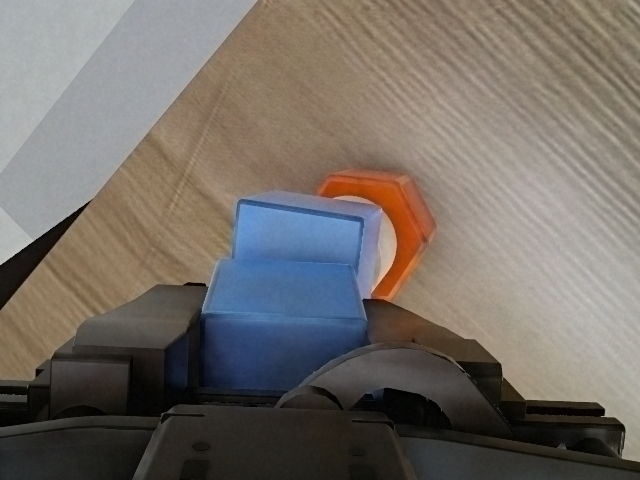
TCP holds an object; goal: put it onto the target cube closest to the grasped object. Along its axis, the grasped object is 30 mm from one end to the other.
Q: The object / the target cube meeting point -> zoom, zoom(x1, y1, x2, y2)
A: zoom(80, 120, 430, 470)
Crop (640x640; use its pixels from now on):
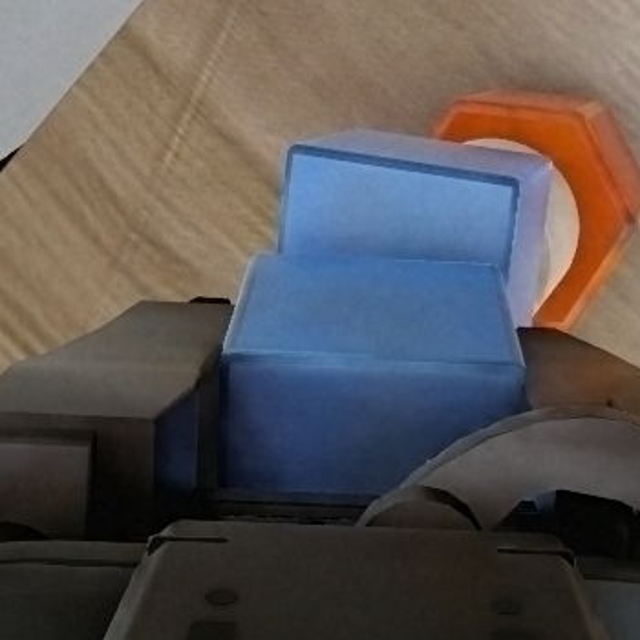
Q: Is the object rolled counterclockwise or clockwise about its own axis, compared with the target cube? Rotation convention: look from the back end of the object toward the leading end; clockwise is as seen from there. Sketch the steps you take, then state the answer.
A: Across its leading end, its midline runs from (246, 366) to (492, 377)
Matched to the target cube, that would run from (246, 361) to (491, 382)
So it's rolled about 3° counterclockwise
So: counterclockwise
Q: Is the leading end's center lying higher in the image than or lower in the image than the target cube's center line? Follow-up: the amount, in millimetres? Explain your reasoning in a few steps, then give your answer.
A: Leading end at (369, 372), target cube at (388, 273)
Gap along the axis ≈ 7.1 mm
Pushed straight on, it lands at (385, 357)
Its miss has a component of 84.0 px down in the image
Scale that way ≈ 7.98 px/mm
Offset = 84.0 / 7.98 = 10.5 mm
So: 10.5 mm lower
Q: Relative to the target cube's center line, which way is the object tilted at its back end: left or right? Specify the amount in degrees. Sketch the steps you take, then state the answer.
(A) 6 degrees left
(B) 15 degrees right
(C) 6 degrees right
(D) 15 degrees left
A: Leading end at (369, 372)
20 mm back along its center line: (367, 449)
If it were straight, that would be at (317, 421)
The difference has a component of 47.5 px right
At about 9.3 px/mm, that's 47.5 / 9.3 = 5.1 mm
Its back end leans asin(5.1 / 20) = 15° that way, so its leading end points left
So: B
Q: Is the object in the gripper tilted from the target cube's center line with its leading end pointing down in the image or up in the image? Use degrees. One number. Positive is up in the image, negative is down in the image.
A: 9
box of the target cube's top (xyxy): [262, 142, 523, 406]
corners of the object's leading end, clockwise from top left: (249, 248), (502, 261), (482, 487), (243, 477)
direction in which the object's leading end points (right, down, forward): [-0.04, -0.29, 0.96]
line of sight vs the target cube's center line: 18 degrees
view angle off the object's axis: 24 degrees
